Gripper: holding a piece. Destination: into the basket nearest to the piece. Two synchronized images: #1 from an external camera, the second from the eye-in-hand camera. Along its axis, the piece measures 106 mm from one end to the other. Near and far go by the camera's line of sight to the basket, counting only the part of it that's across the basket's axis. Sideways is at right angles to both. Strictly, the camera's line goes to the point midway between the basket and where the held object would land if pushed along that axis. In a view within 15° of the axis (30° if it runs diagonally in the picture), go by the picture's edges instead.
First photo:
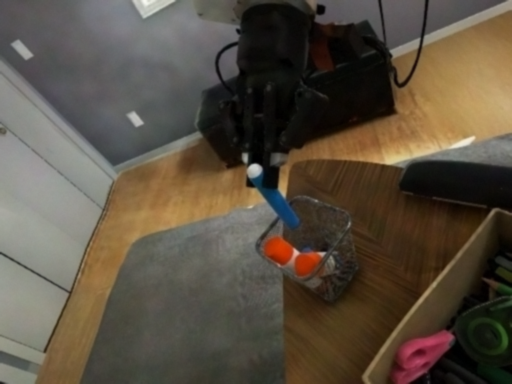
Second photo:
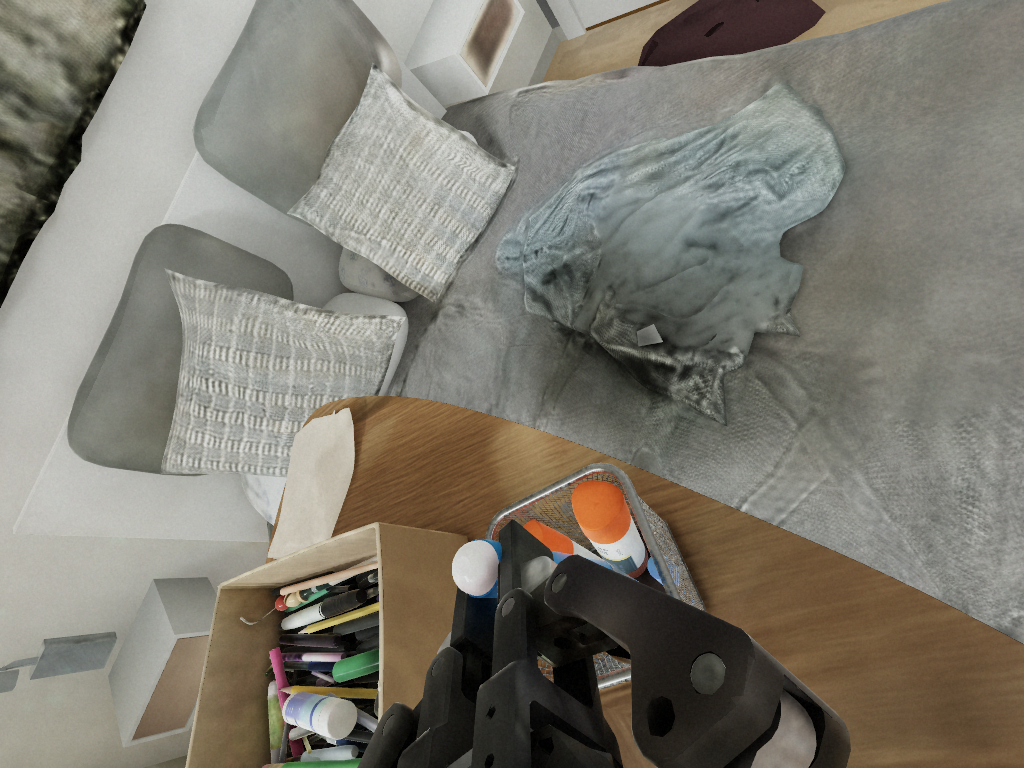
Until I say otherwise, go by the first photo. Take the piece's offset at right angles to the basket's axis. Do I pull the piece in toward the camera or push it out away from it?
Pull it in toward the camera, 17 mm.
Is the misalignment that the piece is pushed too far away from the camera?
Yes
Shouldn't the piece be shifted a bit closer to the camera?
Yes
